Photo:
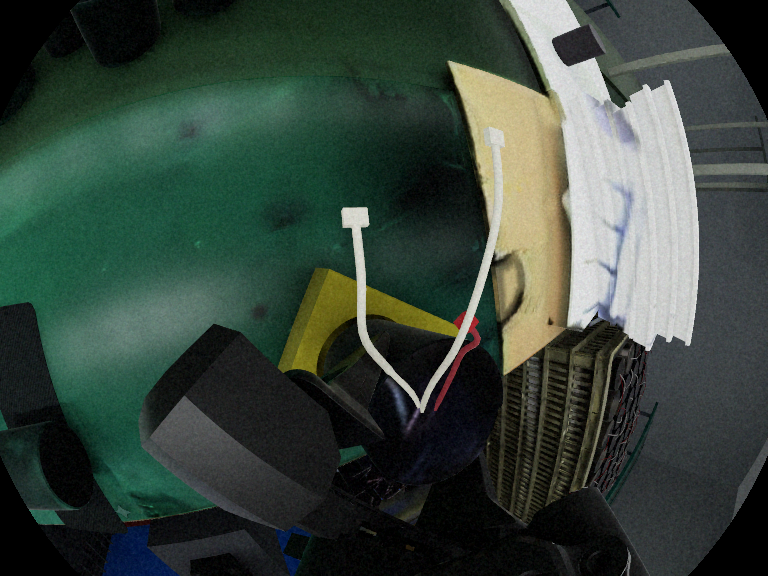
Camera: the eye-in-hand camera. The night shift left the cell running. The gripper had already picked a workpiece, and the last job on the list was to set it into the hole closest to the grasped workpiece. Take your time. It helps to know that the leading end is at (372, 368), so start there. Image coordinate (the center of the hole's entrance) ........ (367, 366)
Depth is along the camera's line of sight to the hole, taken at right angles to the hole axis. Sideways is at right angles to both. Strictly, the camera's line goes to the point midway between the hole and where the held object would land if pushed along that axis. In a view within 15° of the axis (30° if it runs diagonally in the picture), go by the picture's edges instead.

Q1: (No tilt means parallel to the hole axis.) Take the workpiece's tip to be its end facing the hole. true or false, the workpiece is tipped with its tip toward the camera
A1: false

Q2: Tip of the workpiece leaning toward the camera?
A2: No

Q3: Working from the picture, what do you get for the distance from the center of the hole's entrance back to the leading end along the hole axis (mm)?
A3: 7.8

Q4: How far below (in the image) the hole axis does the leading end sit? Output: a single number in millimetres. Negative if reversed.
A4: -0.6

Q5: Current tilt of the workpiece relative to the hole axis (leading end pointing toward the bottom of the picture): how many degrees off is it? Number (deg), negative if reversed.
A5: 0

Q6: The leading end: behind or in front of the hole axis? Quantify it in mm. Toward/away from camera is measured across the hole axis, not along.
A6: 0.1 mm behind

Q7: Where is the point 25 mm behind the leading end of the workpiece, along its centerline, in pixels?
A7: (384, 377)

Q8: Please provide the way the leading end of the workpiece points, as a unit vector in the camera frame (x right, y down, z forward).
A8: [-0.37, 0.02, 0.93]

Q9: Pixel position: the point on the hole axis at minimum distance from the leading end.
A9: (372, 369)

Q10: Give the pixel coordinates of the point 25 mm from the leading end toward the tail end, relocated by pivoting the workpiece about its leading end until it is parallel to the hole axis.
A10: (388, 380)

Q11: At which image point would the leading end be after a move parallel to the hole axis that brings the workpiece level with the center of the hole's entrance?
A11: (368, 365)
